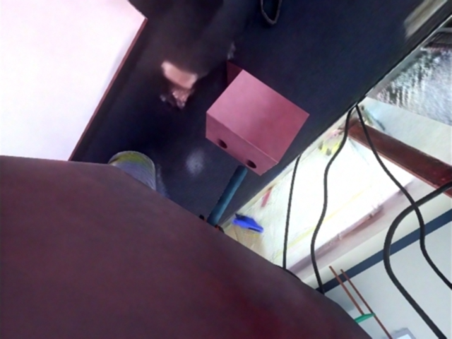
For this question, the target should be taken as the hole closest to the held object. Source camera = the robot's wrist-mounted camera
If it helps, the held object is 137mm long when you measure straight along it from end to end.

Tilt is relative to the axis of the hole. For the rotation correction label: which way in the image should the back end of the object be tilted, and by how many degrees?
Left, 4°
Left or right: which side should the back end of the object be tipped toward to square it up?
Left
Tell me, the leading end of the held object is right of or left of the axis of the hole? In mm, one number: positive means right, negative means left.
-2.8
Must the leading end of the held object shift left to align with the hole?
No
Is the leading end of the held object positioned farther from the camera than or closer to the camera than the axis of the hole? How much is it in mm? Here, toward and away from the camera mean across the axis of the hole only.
Hard to tell from this view: somewhere between 4.0 mm closer and 8.0 mm farther. A closer look or another angle would help.
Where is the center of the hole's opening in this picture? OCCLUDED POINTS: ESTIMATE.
(249, 163)
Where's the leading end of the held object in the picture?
(243, 167)
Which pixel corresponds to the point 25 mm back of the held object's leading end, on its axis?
(231, 188)
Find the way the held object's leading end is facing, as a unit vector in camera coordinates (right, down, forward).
[0.50, -0.79, 0.35]
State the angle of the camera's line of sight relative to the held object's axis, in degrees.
66
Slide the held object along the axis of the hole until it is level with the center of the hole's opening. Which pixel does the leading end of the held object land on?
(246, 163)
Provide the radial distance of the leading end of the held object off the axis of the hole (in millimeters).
6.8
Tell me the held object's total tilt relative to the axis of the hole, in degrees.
7
